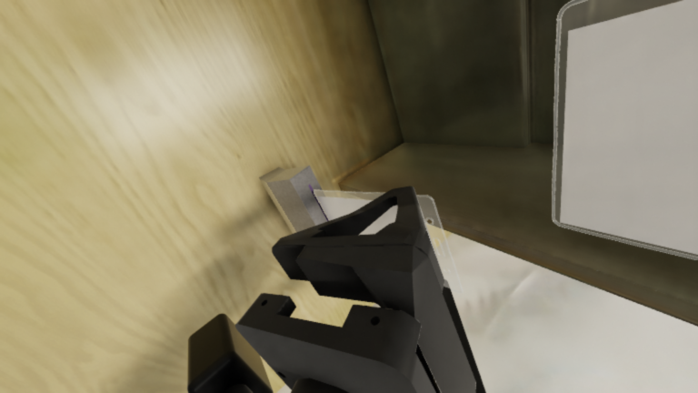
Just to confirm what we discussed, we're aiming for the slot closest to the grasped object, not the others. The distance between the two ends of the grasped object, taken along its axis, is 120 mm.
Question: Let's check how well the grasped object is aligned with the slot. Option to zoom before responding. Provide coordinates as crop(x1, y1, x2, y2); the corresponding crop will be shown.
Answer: crop(280, 110, 500, 330)
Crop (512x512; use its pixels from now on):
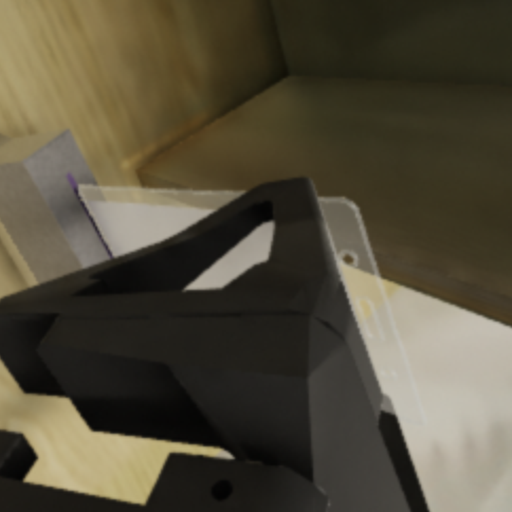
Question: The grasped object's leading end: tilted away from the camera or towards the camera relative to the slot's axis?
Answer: away
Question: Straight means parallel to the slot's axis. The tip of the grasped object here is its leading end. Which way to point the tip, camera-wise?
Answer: Toward the camera.
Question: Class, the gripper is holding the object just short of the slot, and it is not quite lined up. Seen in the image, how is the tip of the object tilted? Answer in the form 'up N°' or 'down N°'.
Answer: up 4°
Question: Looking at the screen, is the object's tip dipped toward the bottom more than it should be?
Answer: No
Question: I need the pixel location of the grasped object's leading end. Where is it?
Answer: [117, 263]
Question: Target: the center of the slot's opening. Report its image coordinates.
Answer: [117, 264]
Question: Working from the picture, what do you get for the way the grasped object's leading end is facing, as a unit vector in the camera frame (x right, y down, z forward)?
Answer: [-0.63, -0.04, 0.77]
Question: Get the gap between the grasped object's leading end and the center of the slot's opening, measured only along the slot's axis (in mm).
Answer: 4
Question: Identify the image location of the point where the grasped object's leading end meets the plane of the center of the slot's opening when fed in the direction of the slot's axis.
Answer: [111, 262]
